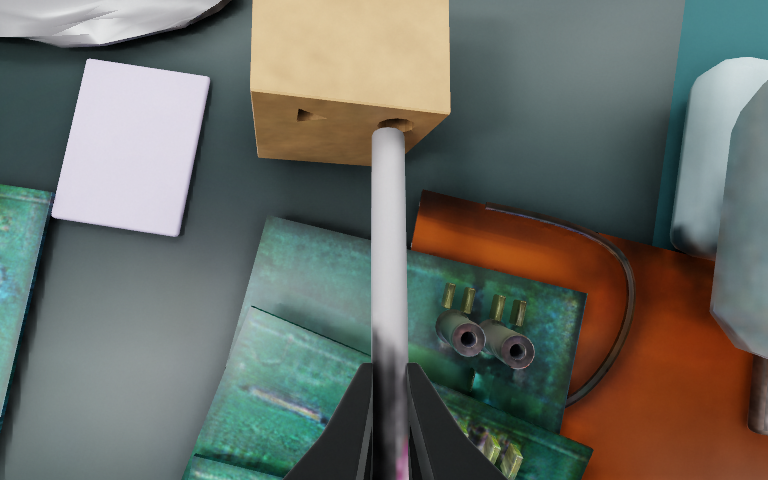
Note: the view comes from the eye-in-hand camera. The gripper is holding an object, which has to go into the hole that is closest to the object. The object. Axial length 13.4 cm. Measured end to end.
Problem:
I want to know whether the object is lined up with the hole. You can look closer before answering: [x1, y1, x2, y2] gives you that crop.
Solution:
[290, 100, 460, 270]
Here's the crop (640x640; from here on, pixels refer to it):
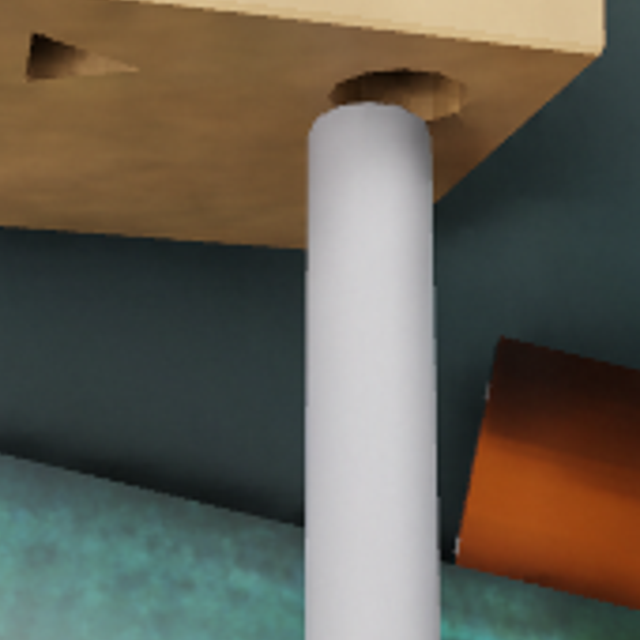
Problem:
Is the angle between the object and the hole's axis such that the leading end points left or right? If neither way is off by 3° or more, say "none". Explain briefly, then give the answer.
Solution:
Leading end at (369, 129)
30 mm back along its center line: (371, 485)
If it were straight, that would be at (369, 495)
The difference has a component of 2.6 px right
At about 12.8 px/mm, that's 2.6 / 12.8 = 0.2 mm
Its back end leans asin(0.2 / 30) = 0° that way
Answer: none
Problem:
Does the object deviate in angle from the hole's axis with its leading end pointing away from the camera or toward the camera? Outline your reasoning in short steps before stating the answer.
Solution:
If it were straight, the object would be seen about 70° from end-on
It's seen about 62° from end-on
Its back end leans 70 - 62 = 8° toward the camera, so its leading end points away from the camera
Answer: away
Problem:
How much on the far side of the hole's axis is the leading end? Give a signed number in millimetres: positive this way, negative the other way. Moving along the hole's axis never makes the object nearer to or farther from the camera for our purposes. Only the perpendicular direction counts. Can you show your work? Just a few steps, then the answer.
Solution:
Leading end at (369, 129), hole at (399, 97)
Gap along the axis ≈ 1.9 mm
Pushed straight in, it lands at (369, 105)
Its miss has a component of 8.3 px away from the camera
Scale that way ≈ 4.58 px/mm
Offset = 8.3 / 4.58 = 1.8 mm
Answer: 1.8
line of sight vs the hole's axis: 69°
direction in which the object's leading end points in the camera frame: [0.00, -0.97, 0.23]
